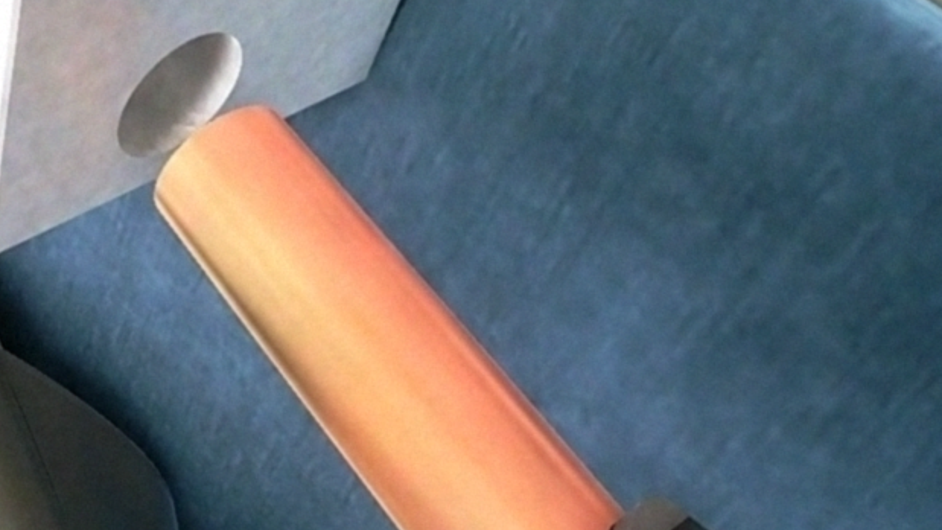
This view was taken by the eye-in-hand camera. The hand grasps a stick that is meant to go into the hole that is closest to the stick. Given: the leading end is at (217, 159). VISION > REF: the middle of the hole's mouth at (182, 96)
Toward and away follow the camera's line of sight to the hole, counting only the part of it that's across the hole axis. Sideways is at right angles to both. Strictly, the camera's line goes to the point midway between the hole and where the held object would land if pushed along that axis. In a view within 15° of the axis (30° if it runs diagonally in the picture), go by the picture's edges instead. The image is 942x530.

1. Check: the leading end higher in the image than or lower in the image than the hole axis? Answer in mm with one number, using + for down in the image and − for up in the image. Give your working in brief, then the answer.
Leading end at (217, 159), hole at (182, 96)
Gap along the axis ≈ 11.0 mm
Pushed straight in, it lands at (173, 116)
Its miss has a component of 20.1 px down in the image
Scale that way ≈ 6.16 px/mm
Offset = 20.1 / 6.16 = 3.3 mm
Final answer: 3.3
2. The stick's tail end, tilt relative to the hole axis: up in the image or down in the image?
Down
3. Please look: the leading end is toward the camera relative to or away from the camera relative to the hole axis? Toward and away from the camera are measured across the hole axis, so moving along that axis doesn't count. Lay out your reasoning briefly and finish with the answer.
Leading end at (217, 159), hole at (182, 96)
Gap along the axis ≈ 11.0 mm
Pushed straight in, it lands at (173, 116)
Its miss has a component of 7.8 px away from the camera
Scale that way ≈ 2.95 px/mm
Offset = 7.8 / 2.95 = 2.6 mm
Final answer: Away
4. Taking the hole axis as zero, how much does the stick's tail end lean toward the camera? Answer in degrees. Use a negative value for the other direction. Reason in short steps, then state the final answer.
If it were straight, the stick would be seen about 65° from end-on
It's seen about 63° from end-on
Its tail end leans 65 - 63 = 2° toward the camera, so its leading end points away from the camera
Final answer: 2
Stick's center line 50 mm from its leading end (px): (414, 402)
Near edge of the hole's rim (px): (152, 67)
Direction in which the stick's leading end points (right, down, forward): [-0.61, -0.70, 0.36]
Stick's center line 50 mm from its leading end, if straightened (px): (442, 379)
